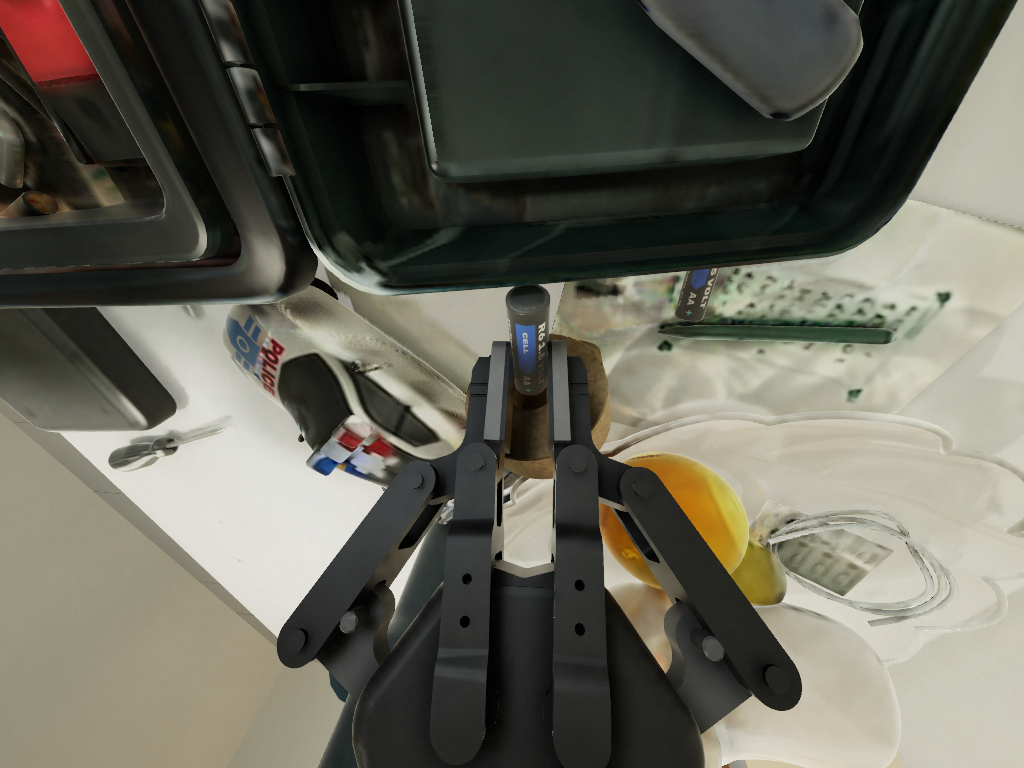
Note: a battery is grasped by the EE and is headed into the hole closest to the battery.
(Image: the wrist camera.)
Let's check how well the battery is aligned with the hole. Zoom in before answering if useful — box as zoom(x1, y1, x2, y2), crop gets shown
zoom(460, 260, 640, 440)
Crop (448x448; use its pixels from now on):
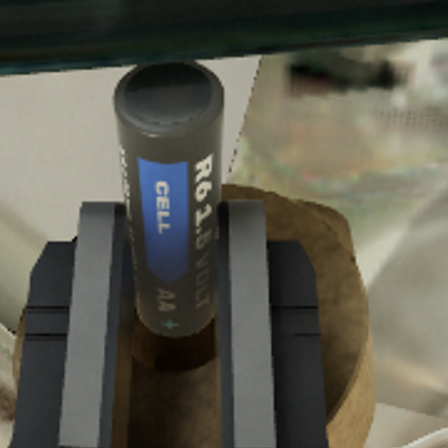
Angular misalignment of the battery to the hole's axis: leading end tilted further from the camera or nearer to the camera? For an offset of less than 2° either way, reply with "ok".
Further
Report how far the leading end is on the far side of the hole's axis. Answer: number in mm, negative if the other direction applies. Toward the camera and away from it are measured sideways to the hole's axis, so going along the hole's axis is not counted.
2
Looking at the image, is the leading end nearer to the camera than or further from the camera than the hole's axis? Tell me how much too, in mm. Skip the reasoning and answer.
Further, 2 mm
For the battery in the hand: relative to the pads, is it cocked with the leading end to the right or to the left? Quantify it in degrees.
0°
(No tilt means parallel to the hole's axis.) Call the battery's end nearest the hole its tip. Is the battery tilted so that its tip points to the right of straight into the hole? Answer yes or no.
no
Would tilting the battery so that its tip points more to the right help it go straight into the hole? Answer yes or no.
yes
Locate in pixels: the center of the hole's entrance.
(179, 322)
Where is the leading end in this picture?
(176, 307)
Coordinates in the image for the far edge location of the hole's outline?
(160, 281)
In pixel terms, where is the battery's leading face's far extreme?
(162, 276)
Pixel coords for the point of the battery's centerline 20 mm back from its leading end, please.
(173, 237)
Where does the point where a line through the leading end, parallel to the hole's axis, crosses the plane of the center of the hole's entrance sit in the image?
(178, 311)
